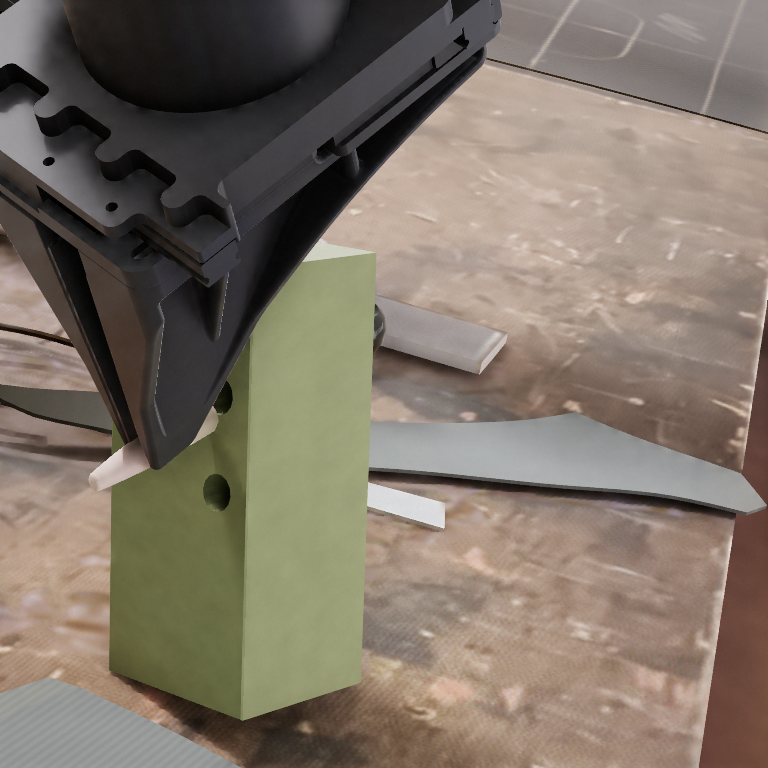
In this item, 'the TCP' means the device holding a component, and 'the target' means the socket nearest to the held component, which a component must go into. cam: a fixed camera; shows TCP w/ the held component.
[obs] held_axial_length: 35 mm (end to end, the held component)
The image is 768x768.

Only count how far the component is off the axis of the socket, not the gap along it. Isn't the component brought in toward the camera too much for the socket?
No

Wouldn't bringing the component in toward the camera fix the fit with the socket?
Yes

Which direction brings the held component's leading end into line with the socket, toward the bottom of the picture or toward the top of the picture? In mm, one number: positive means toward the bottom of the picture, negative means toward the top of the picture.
-3.5

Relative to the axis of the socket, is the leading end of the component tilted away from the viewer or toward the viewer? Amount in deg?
toward, 15 degrees

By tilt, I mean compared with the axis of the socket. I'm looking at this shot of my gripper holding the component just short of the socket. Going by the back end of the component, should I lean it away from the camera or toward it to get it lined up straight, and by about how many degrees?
Toward the camera, 15°

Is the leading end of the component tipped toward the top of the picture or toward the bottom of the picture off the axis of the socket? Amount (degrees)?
up, 18 degrees

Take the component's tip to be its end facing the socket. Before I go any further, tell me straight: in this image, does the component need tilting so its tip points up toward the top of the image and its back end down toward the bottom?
No
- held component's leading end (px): (211, 412)
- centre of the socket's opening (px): (218, 395)
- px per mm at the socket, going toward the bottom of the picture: 4.3
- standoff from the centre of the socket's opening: 1.4 mm
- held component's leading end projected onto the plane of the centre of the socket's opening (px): (215, 411)
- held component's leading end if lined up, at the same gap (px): (214, 396)
